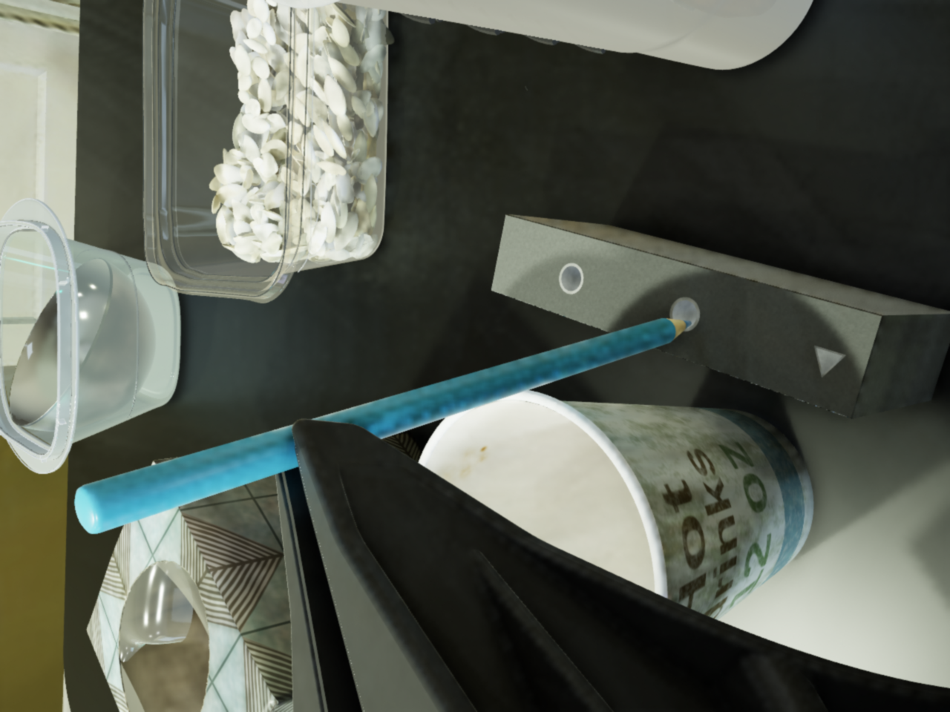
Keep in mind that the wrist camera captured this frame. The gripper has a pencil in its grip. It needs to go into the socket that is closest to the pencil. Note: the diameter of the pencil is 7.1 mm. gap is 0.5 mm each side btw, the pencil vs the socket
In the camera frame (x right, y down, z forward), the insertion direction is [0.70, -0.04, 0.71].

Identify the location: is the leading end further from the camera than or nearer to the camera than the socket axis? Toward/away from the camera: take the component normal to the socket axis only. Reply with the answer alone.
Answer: nearer
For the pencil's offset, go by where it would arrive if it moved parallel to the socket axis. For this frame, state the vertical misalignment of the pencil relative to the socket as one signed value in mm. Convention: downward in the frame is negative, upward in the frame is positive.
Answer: -2.5 mm
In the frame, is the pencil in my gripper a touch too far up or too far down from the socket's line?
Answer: down
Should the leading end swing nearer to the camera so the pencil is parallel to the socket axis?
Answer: yes
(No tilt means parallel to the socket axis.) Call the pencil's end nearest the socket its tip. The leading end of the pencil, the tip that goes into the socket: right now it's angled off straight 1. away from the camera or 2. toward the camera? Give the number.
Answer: 1
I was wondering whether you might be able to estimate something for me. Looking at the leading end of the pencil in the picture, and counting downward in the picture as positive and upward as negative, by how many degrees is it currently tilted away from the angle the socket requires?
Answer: -8°
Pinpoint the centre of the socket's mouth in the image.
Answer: (684, 314)
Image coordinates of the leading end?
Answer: (689, 322)
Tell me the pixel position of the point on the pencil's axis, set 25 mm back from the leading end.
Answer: (644, 337)
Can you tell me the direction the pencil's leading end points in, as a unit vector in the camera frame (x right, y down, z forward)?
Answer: [0.66, -0.18, 0.73]
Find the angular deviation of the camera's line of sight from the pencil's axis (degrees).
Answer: 29 degrees
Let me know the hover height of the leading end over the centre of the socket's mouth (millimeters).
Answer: 2.4 mm
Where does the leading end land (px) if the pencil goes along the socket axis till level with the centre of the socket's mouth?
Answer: (694, 322)
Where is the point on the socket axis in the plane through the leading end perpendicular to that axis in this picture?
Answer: (680, 314)
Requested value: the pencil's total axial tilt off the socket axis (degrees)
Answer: 8 degrees
